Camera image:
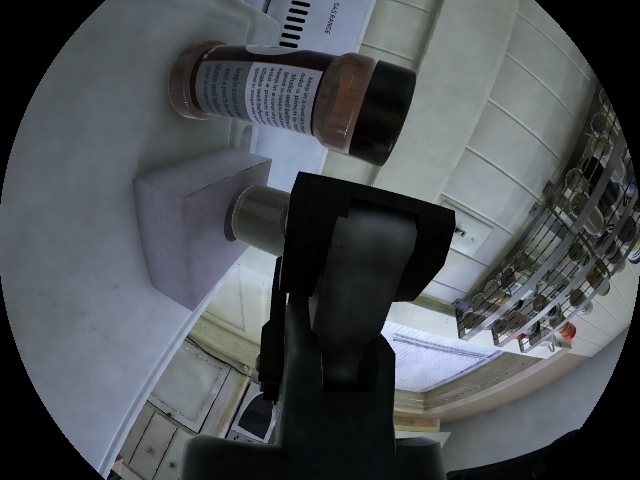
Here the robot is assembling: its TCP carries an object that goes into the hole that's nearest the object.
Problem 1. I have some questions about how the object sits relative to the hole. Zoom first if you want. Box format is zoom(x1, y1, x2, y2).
zoom(190, 160, 310, 280)
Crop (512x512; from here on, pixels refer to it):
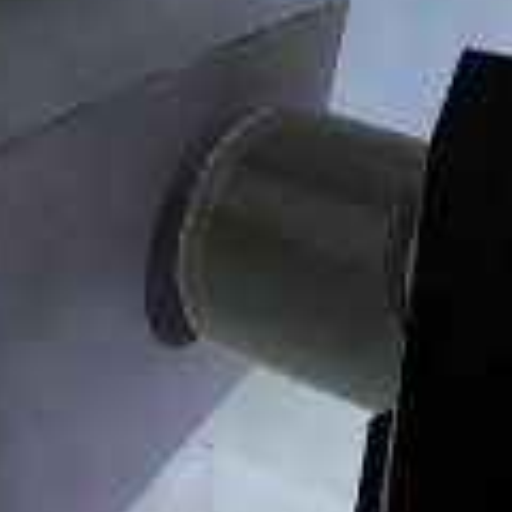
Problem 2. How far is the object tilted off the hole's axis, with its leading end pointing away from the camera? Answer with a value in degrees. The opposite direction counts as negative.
+8
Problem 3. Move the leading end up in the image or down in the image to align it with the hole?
Down
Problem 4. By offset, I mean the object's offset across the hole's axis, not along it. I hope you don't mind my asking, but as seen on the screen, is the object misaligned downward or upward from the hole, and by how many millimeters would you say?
Upward, 2.0 mm
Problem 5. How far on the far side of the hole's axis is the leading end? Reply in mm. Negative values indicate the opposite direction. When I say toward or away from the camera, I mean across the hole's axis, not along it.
+2.3
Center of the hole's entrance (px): (217, 224)
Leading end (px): (244, 221)
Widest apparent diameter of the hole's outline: 264 px
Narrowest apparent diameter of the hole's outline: 104 px
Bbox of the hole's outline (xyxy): [145, 97, 278, 348]
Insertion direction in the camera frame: [-0.94, -0.34, 0.03]
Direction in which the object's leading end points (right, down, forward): [-0.93, -0.33, 0.17]
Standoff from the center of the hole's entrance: 3.6 mm
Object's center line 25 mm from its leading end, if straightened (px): (377, 270)
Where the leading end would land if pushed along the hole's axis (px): (226, 215)
